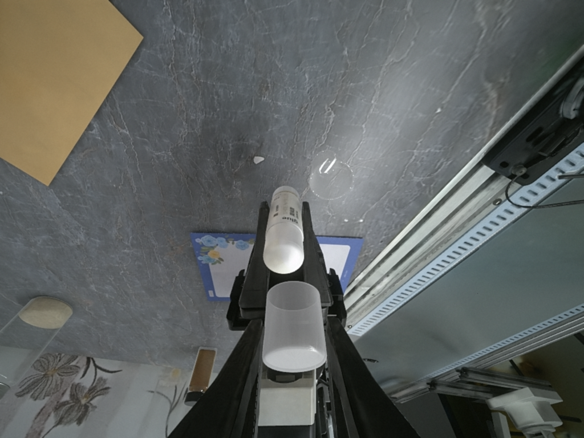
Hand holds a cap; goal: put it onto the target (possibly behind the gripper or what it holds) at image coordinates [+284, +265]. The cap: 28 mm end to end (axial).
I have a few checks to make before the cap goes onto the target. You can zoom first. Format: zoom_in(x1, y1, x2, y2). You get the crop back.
zoom_in(200, 190, 390, 380)
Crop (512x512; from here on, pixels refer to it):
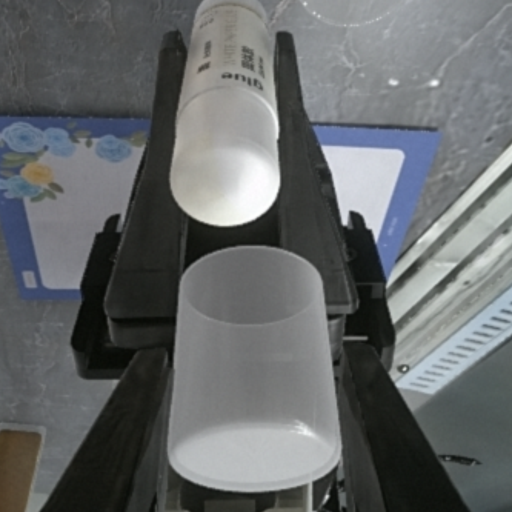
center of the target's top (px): [227, 204]
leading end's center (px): [251, 288]
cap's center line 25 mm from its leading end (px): [254, 440]
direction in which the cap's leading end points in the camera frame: [-0.01, -0.62, 0.78]
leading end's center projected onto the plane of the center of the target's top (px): [248, 198]
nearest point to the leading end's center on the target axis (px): [226, 294]
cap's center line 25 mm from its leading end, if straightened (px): [254, 440]
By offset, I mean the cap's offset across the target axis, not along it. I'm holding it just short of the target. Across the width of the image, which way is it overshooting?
To the right.
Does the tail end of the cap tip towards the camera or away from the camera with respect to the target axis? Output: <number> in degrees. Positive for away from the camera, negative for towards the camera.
0
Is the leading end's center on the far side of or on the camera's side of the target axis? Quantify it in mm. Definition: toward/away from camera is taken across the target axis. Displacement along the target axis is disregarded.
camera's side, 1.8 mm
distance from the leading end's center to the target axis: 4.8 mm
